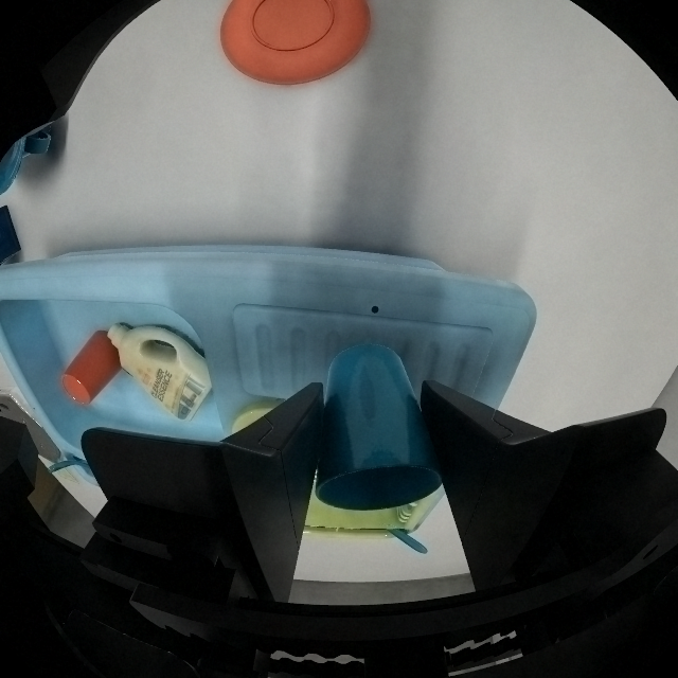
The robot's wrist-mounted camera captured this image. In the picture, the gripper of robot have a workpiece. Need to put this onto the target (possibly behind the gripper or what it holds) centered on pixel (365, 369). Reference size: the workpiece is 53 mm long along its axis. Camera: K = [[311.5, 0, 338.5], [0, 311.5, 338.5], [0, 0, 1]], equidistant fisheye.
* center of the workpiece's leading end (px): (365, 370)
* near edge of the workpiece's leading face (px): (363, 343)
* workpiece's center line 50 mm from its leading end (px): (379, 483)
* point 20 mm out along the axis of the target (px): (368, 399)
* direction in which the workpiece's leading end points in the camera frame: [-0.03, -0.66, 0.75]
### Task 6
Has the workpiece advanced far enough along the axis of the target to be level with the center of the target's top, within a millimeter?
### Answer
no
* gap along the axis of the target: 11.8 mm
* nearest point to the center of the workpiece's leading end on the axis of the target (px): (367, 386)
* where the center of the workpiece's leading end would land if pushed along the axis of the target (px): (364, 353)
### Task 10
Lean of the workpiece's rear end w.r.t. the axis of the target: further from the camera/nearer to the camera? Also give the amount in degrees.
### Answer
further, 8°
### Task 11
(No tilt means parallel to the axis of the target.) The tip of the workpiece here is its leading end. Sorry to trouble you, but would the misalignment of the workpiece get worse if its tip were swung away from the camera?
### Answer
No
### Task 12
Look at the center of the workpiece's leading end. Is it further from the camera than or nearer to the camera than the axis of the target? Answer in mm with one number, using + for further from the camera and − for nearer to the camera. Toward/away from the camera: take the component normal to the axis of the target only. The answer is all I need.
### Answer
-9.0
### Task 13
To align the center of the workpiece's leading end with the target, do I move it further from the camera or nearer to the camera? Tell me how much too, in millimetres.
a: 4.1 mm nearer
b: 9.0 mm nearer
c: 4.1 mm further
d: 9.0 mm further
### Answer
d
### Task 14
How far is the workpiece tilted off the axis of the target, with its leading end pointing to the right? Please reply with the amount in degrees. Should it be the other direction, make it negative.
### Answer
-2
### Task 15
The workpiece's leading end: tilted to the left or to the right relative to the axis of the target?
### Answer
left
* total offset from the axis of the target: 9.0 mm
